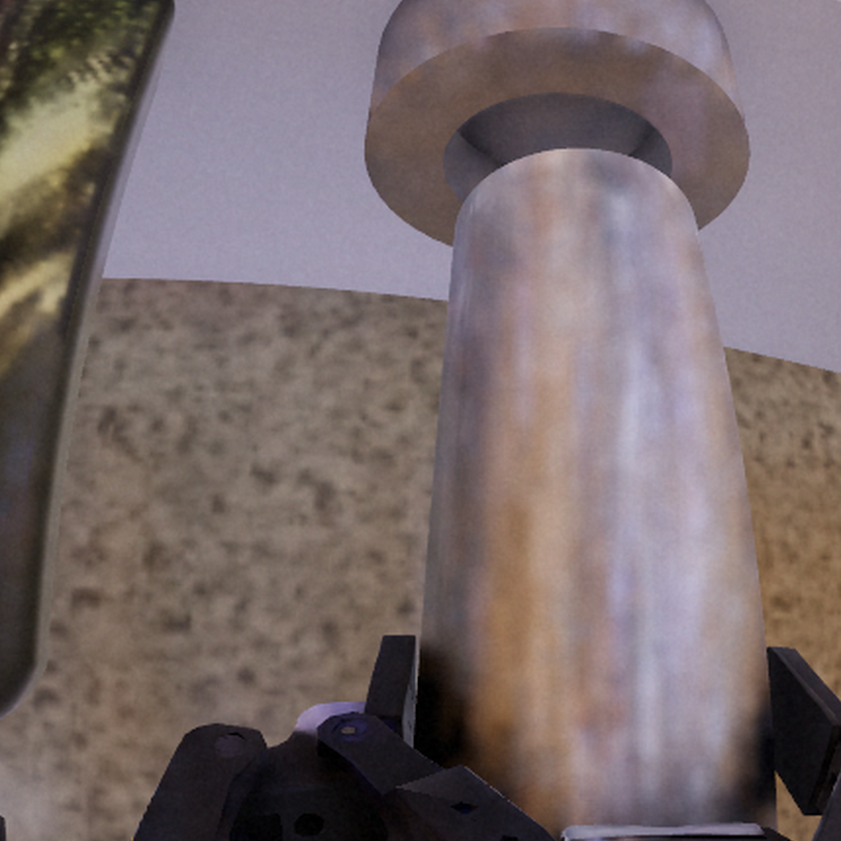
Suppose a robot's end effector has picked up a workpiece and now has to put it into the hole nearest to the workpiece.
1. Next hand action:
Tilt the workpiece's rear end 10° to the far side, pivoting on its leading end. Move the workpiece 5 mm left and 10 mm to the far side. Then slide it straight in.
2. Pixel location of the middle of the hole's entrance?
(557, 169)
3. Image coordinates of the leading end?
(575, 237)
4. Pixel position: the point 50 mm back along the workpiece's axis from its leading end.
(584, 376)
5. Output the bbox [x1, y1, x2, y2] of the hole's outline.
[443, 93, 672, 231]
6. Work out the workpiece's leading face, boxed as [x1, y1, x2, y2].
[455, 146, 695, 309]
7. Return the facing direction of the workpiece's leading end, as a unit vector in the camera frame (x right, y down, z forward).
[0.03, -0.95, 0.31]
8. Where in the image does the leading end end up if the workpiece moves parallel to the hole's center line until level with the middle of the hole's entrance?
(572, 151)
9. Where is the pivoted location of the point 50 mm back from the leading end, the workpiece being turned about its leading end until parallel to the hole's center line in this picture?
(579, 392)
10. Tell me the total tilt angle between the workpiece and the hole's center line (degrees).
10°
